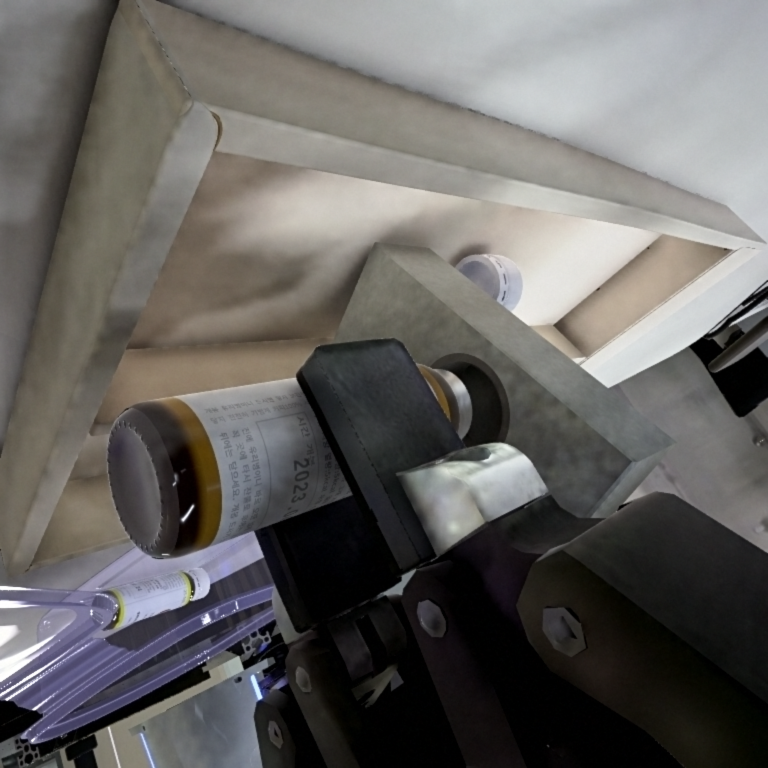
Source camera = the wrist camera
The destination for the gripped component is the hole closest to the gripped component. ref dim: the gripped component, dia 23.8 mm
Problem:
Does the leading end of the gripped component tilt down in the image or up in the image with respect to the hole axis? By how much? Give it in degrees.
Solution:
Up, 2°
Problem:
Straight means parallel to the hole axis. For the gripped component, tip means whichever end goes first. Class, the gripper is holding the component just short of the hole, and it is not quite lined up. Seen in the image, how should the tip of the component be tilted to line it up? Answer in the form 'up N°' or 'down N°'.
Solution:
down 2°
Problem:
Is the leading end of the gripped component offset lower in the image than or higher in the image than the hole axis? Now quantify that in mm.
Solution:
Higher, 2 mm
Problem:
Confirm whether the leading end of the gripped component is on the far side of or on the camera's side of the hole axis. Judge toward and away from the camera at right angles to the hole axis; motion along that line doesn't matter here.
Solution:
Camera's side
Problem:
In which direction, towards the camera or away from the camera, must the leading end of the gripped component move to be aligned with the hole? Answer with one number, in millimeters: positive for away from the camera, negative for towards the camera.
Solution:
5
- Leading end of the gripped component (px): [440, 407]
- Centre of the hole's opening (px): [460, 410]
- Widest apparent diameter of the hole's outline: 98 px
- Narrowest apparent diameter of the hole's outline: 78 px
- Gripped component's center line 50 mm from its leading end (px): [256, 454]
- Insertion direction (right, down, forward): [0.70, -0.10, 0.70]
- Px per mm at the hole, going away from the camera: 3.1
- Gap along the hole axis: 13 mm
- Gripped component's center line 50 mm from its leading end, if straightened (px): [255, 444]
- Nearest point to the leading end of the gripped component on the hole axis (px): [427, 417]
